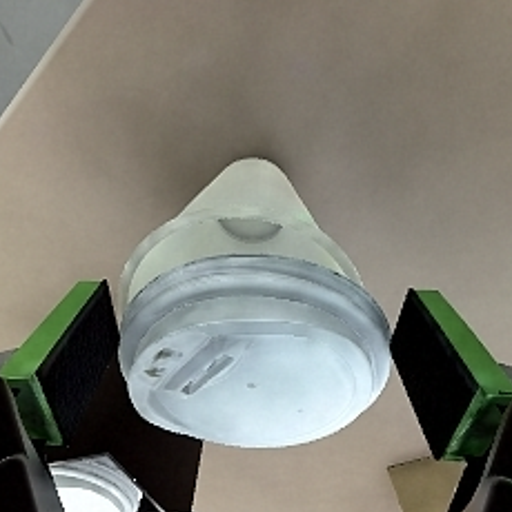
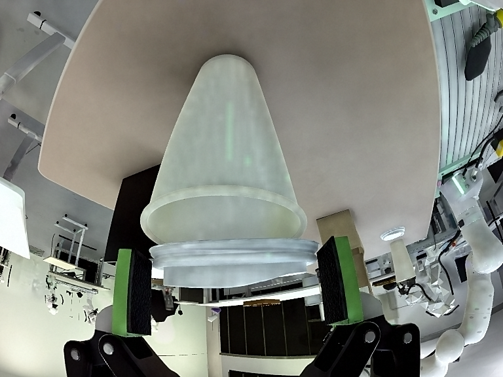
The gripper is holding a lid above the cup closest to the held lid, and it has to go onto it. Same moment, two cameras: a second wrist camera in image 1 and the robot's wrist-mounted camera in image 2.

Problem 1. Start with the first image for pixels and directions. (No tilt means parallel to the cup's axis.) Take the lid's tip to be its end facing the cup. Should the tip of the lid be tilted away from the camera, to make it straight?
Yes
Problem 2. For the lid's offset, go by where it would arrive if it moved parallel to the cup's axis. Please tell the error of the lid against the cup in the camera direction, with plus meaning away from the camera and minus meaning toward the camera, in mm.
+8 mm
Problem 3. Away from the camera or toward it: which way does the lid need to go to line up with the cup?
toward
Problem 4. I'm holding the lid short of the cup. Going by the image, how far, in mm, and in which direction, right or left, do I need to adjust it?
5 mm, left
